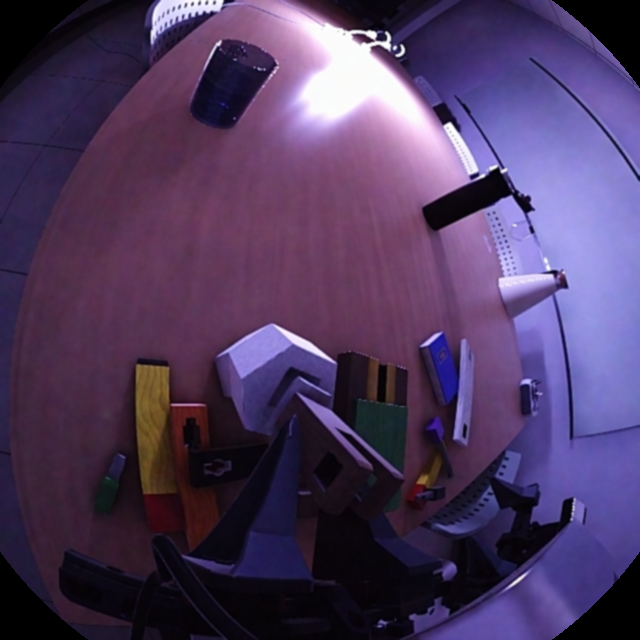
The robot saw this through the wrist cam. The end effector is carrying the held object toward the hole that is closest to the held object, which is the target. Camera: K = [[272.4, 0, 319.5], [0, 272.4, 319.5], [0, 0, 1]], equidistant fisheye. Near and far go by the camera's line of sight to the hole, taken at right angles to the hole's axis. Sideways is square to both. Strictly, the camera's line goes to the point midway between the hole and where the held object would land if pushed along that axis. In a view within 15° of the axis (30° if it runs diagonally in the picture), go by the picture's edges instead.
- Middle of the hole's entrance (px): [292, 397]
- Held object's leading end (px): [297, 410]
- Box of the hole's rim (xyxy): [260, 366, 322, 424]
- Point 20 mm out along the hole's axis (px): [305, 414]
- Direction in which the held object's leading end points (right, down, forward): [-0.37, -0.10, 0.92]
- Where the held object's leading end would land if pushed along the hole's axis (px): [287, 396]
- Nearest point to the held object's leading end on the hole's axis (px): [302, 411]

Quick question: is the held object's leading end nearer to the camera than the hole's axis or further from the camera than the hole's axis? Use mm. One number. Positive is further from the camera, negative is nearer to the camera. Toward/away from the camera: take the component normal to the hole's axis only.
-3

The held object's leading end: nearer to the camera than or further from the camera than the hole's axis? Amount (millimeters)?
Nearer, 3 mm

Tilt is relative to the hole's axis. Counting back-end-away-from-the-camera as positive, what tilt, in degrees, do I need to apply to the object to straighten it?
13 degrees

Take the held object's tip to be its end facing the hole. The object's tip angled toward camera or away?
away

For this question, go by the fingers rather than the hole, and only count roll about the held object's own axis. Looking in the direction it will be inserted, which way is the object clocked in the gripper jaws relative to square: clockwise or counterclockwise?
Clockwise

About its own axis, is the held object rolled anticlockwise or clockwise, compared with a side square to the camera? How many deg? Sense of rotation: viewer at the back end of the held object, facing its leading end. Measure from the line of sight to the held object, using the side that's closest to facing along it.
Anticlockwise, 23°

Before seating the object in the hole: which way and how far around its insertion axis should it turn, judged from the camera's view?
counterclockwise 6°

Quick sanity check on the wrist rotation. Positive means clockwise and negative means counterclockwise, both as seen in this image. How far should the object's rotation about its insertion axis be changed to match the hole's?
-6°
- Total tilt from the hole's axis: 13°
